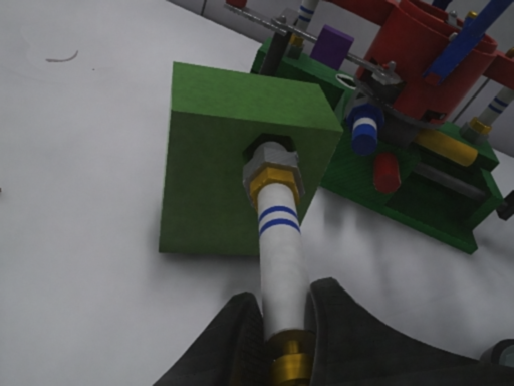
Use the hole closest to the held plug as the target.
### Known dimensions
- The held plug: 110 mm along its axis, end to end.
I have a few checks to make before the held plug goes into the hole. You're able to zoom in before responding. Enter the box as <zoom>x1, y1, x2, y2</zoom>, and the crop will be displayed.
<zoom>140, 30, 430, 320</zoom>
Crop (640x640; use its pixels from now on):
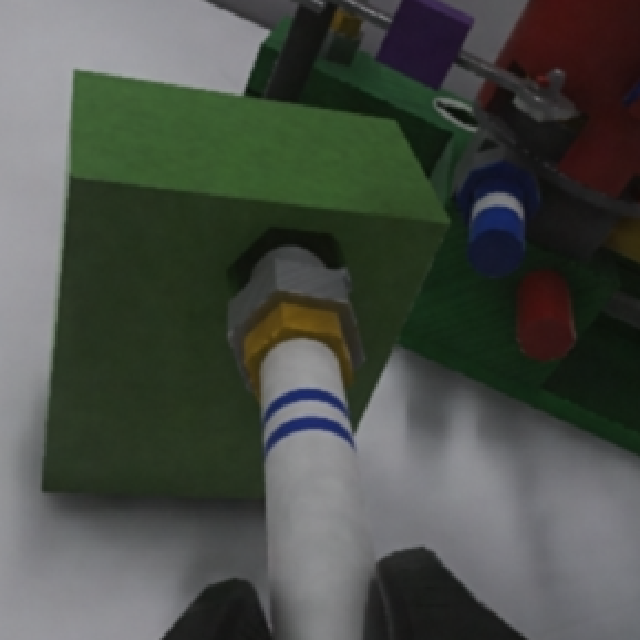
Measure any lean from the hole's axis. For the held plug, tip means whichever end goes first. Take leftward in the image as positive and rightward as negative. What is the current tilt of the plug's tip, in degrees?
-4°
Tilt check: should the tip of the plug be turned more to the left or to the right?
left
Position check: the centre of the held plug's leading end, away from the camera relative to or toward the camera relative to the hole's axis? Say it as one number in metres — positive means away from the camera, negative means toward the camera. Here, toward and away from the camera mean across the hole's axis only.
-0.0065
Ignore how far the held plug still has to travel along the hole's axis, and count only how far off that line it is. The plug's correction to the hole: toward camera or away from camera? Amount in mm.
Away from camera, 6.5 mm.
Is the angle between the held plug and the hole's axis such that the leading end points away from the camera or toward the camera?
Away
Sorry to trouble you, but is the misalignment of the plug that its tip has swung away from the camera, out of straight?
Yes
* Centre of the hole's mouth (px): (287, 276)
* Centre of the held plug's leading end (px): (288, 277)
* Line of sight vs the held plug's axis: 27 degrees
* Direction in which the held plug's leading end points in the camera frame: [-0.02, -0.54, 0.84]
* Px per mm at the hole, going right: 4.6
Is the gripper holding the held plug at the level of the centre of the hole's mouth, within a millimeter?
No
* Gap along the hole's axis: 0.0083 m
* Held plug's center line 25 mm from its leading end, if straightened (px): (311, 360)
